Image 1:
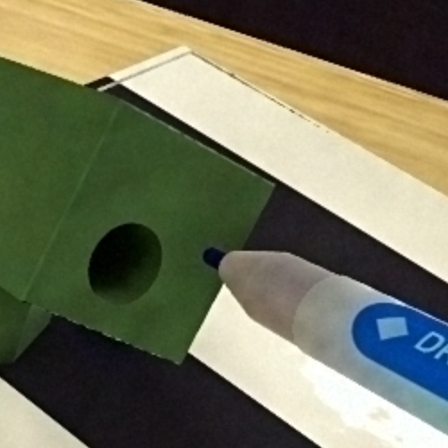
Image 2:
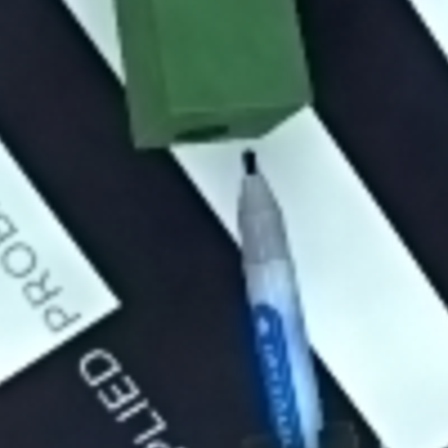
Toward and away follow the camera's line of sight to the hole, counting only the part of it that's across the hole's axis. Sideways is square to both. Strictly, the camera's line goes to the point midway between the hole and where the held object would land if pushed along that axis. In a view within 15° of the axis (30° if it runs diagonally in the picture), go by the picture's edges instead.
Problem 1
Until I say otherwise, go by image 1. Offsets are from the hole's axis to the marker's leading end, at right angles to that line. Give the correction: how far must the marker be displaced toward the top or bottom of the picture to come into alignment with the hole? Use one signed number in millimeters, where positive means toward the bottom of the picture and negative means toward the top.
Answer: +6.0 mm
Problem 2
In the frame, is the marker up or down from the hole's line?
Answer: It's up from the line in the frame.
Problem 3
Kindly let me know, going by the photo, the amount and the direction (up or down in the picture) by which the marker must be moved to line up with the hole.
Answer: Down, 6.0 mm
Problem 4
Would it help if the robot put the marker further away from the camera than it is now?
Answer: No
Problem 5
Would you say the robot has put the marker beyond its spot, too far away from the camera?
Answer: Yes
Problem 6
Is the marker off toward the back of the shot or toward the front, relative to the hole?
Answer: Toward the back
